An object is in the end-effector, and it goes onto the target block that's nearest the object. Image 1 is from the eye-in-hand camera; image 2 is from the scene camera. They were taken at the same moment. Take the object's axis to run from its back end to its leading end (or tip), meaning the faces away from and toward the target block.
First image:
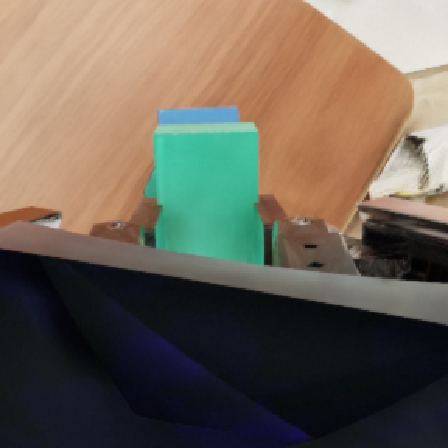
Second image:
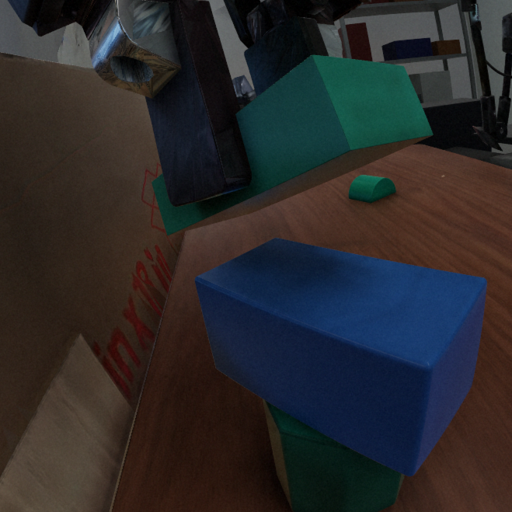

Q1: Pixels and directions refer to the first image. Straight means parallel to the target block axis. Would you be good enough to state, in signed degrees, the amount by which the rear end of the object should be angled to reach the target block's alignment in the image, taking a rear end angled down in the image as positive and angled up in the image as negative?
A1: -21.3°
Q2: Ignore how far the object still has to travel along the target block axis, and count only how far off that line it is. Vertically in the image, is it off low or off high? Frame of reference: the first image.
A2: Low
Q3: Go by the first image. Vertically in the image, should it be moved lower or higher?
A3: Higher
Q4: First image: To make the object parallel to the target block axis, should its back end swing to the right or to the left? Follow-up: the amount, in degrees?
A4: 5.2 degrees right
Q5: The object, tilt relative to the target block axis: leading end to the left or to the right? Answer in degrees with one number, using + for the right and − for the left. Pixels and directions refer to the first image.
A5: 5.2
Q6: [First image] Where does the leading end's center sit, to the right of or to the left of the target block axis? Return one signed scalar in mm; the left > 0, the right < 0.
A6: -0.1
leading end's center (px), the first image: [208, 220]
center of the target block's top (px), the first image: [202, 190]
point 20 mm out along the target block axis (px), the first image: [208, 185]
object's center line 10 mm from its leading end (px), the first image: [208, 232]
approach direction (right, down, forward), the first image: [-0.11, 0.23, 0.97]
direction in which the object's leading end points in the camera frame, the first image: [-0.01, -0.14, 0.99]
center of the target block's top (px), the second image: [329, 281]
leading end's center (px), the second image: [282, 193]
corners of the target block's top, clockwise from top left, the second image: [190, 276], [275, 234], [490, 276], [430, 370]
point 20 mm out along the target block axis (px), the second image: [319, 188]
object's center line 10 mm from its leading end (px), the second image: [267, 149]
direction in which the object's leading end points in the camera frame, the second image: [0.30, 0.94, -0.16]
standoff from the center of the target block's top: 17.9 mm
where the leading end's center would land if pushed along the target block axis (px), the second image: [293, 269]
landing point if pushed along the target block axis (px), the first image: [202, 221]
